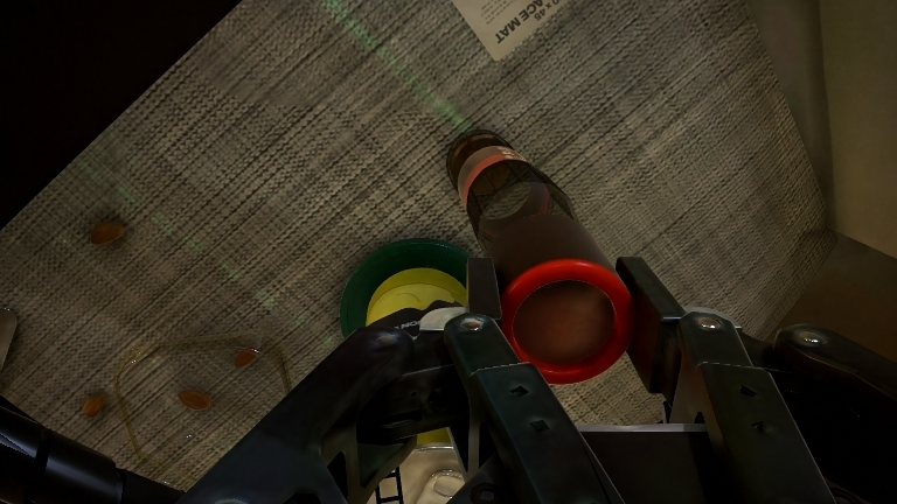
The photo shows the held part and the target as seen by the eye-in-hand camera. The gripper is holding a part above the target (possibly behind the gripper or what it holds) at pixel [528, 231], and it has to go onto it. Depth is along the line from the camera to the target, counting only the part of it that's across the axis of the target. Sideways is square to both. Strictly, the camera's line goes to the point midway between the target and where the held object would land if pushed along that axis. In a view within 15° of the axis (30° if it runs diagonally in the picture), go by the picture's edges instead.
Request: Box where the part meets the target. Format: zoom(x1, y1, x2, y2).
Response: zoom(390, 100, 670, 380)
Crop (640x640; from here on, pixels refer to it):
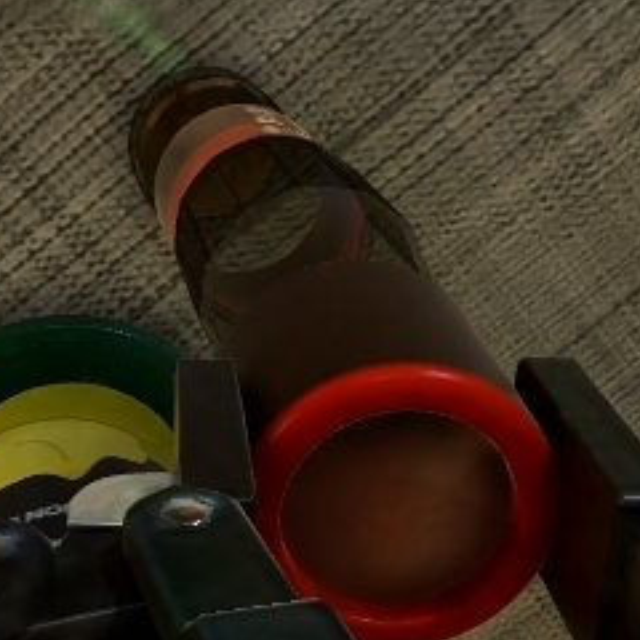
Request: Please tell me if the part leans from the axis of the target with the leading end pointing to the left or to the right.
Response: right
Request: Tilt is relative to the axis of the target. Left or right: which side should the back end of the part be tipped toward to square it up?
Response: Right
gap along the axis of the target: 4 mm
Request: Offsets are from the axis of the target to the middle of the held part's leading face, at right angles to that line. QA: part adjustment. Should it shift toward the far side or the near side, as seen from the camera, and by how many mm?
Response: Near side, 12 mm
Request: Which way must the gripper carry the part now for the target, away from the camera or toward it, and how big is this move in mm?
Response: Toward the camera, 12 mm.
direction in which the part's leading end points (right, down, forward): [0.01, -0.39, 0.92]
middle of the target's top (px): (315, 300)
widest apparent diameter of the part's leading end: 276 px
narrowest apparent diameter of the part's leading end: 247 px
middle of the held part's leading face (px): (347, 388)
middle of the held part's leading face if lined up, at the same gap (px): (320, 309)
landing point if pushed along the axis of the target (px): (341, 377)
